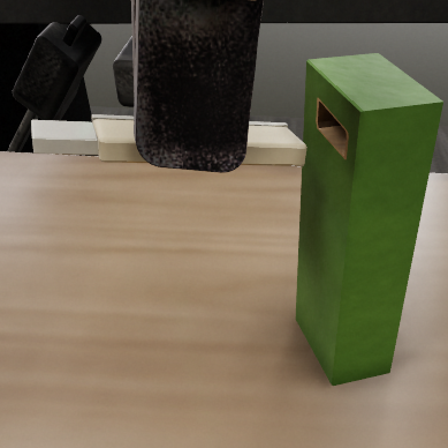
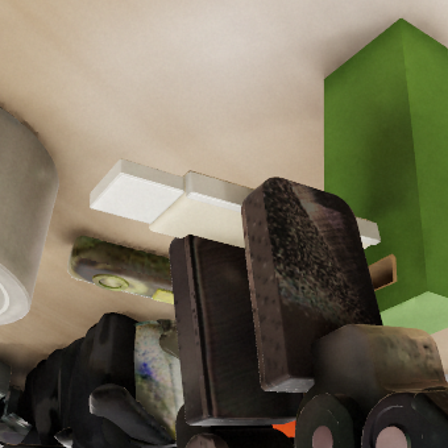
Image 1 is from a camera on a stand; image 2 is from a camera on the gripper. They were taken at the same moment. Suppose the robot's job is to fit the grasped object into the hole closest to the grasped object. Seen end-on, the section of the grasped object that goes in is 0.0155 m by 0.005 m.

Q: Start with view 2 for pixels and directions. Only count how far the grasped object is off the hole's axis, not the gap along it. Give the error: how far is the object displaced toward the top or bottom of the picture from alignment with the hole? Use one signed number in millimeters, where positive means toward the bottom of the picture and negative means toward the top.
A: -5.9 mm

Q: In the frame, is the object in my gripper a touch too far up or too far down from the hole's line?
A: up

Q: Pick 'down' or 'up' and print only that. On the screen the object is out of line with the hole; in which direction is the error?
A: up

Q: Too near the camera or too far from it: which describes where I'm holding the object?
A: Too near the camera.

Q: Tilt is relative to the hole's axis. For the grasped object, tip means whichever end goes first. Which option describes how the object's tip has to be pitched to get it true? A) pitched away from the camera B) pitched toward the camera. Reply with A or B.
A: B

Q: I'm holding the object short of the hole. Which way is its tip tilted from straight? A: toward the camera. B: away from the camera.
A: B

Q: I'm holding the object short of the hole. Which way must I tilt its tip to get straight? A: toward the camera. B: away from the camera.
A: A

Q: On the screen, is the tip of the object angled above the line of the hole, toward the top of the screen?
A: Yes

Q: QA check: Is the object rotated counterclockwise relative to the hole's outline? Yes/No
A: Yes

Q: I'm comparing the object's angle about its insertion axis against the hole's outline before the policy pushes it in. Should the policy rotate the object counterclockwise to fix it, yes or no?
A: No.
